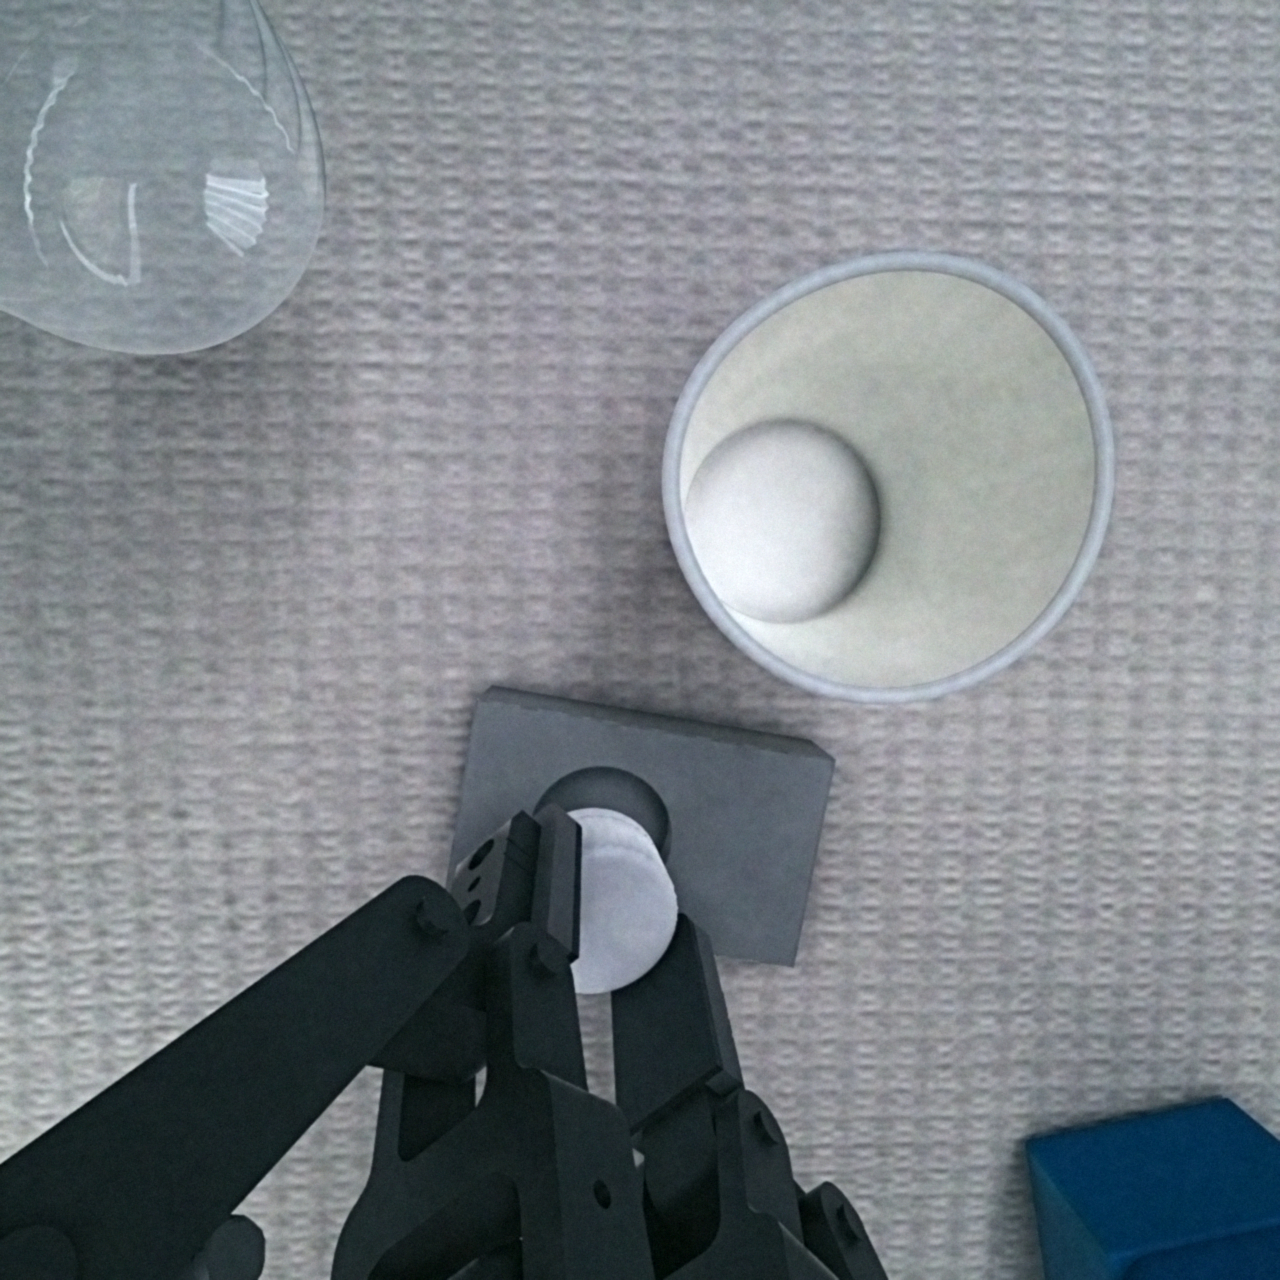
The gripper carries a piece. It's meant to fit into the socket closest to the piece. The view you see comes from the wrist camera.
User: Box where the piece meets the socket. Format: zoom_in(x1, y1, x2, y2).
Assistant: zoom_in(440, 680, 770, 1010)
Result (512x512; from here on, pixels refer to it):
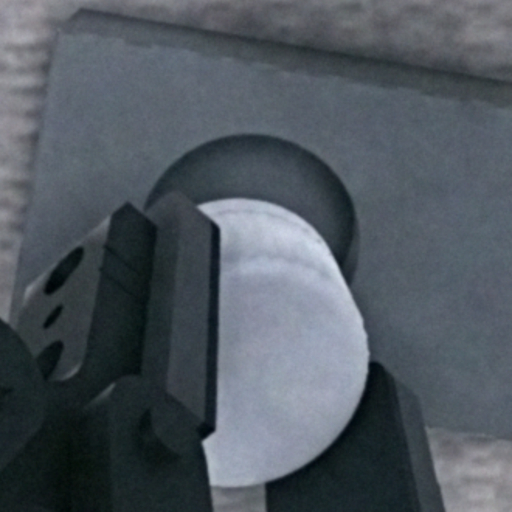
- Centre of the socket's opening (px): [248, 243]
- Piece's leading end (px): [228, 306]
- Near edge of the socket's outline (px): [255, 134]
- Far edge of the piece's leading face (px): [220, 411]
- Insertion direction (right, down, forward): [-0.04, -0.08, 1.00]
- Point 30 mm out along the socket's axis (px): [245, 324]
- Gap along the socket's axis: 19.4 mm
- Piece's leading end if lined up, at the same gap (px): [247, 292]
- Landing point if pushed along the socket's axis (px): [232, 256]

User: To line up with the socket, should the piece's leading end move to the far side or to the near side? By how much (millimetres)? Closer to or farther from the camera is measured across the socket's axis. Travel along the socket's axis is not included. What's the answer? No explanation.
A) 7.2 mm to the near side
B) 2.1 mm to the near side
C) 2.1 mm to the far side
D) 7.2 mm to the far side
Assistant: B

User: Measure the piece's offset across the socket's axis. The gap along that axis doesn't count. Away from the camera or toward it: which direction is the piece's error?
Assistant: Away from the camera.

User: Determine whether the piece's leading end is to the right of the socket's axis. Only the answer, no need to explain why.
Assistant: No

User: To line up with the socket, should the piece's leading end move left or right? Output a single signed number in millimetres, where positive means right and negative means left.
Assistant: +2.5

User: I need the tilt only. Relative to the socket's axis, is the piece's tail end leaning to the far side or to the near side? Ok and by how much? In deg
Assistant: Far side, 6°

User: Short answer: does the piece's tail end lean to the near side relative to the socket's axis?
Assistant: No
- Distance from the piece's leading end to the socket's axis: 3.3 mm
